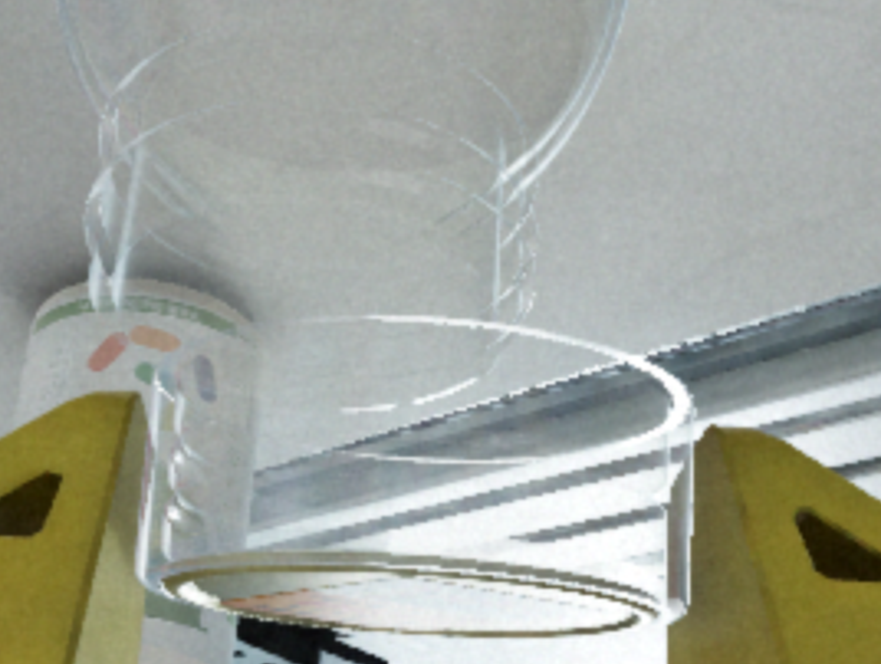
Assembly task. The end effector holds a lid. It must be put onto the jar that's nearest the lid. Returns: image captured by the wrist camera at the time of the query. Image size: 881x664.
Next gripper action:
Swing the lid's tail end 11 degrees to the near side, pivoting on its leading end. Shift the lid 9.2 mm left and 3.2 mm to the far side. Then slide it straight on.
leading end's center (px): [421, 401]
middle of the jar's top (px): [304, 318]
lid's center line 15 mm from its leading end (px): [408, 606]
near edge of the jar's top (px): [304, 193]
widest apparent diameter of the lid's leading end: 541 px
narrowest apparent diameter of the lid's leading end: 147 px
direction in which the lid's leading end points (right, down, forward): [0.07, -0.97, 0.22]
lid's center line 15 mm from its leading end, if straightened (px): [409, 597]
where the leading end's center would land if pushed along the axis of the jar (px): [427, 307]
